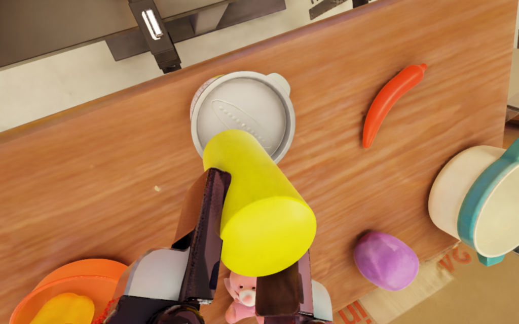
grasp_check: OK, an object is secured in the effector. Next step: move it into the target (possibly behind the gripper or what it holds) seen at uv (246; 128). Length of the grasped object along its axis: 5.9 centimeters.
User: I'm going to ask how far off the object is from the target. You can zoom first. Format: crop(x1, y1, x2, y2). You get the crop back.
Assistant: crop(80, 40, 320, 280)
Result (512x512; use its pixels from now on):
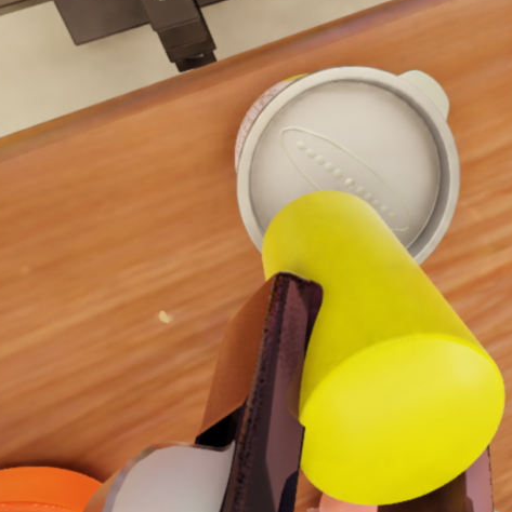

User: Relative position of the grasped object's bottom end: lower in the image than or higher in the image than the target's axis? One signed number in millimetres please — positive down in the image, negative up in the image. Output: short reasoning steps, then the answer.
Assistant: Leading end at (326, 250), target at (355, 187)
Gap along the axis ≈ 28.1 mm
Pushed straight in, it lands at (307, 221)
Its miss has a component of 30.2 px down in the image
Scale that way ≈ 3.41 px/mm
Offset = 30.2 / 3.41 = 8.9 mm
Answer: +8.9

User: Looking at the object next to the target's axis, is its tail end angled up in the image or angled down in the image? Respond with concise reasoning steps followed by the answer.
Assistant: Leading end at (326, 250)
50 mm back along its center line: (385, 385)
If it were straight, that would be at (391, 350)
The difference has a component of 34.7 px down in the image
At about 5.87 px/mm, that's 34.7 / 5.87 = 5.9 mm
Its tail end leans asin(5.9 / 50) = 7° that way, so its leading end points up in the image
Answer: down
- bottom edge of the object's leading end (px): (327, 304)
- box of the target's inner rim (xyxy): [250, 79, 450, 283]
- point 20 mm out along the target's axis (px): (374, 202)
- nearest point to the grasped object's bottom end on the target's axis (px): (384, 209)
